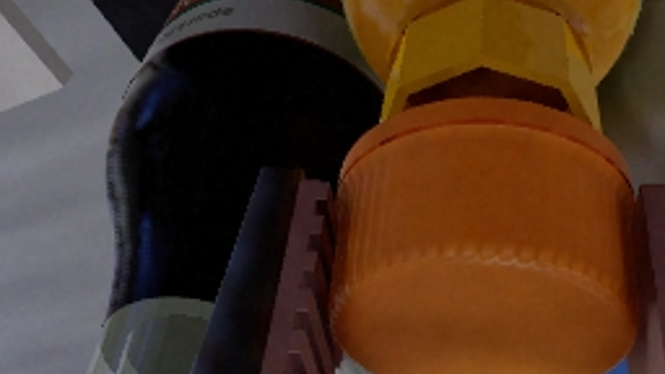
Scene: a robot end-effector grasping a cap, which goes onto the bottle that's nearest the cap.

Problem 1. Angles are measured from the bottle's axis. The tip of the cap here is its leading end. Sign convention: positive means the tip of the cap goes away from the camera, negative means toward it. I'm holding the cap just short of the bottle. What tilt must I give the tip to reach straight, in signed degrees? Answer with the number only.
10
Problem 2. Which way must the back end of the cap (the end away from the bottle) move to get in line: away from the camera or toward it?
Toward it
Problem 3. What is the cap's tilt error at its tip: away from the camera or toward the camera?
The tip is off by 10° toward the camera.
